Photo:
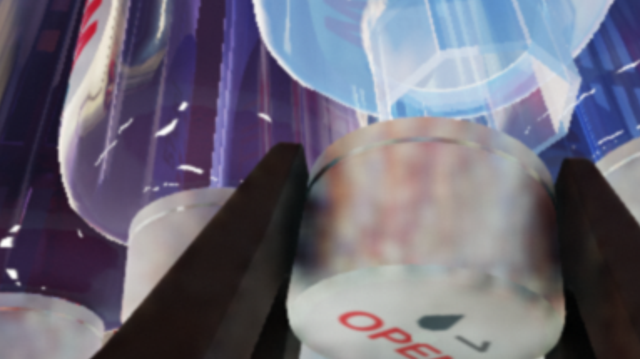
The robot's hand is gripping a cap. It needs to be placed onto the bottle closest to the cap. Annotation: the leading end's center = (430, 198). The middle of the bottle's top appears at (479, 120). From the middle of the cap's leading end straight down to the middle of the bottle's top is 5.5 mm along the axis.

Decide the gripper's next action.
Swing the cap's rear end 10 degrees right and 4 degrees away from the camera, pivoting on its leading end. Shift the cap 0.83 cm right and 0.68 cm towards the camera. Then slide it straight on.
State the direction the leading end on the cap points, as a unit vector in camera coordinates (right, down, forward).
[0.04, -0.80, 0.60]
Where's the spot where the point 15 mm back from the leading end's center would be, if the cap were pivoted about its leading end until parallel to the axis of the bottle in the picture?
(449, 302)
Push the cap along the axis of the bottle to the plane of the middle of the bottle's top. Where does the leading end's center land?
(424, 166)
